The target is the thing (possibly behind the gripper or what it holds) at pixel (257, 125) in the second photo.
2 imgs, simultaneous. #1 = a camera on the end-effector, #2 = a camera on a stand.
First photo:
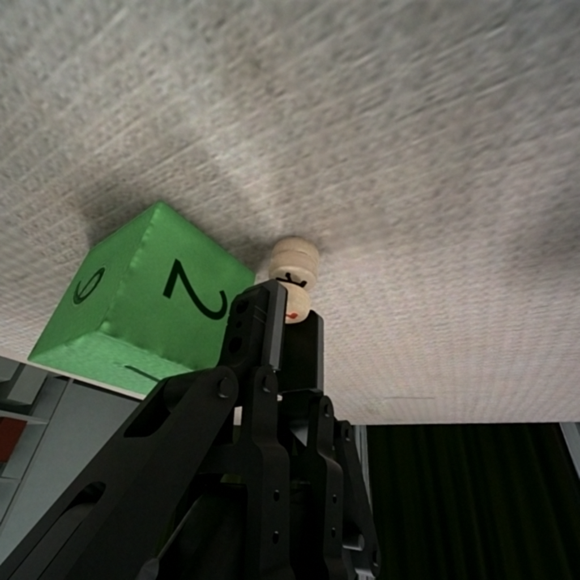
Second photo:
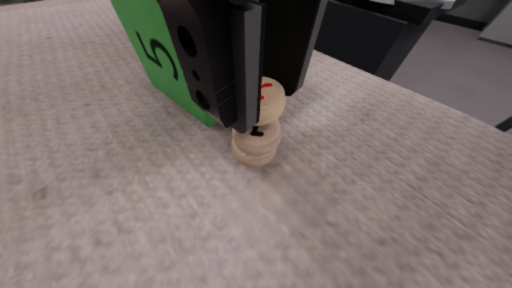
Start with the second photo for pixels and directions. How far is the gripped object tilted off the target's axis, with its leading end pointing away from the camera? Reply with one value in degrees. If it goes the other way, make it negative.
-2
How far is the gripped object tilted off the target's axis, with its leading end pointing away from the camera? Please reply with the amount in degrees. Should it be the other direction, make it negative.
-2
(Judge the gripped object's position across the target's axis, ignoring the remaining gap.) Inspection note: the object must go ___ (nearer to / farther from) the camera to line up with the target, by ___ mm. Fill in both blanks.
Nearer to, 3 mm
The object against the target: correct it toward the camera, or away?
toward the camera
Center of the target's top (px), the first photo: (292, 281)
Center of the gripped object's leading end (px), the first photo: (285, 294)
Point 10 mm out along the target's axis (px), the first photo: (290, 299)
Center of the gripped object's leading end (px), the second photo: (256, 109)
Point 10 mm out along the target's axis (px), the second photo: (257, 109)
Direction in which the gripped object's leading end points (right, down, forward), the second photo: [0.03, 0.64, 0.77]
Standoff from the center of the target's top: 0.008 m
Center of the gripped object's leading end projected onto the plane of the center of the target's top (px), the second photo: (256, 121)
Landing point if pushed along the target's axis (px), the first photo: (286, 281)
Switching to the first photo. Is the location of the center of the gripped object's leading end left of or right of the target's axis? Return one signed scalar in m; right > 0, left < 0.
-0.003
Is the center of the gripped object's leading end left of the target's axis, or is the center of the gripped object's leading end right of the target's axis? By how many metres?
0.003 m left
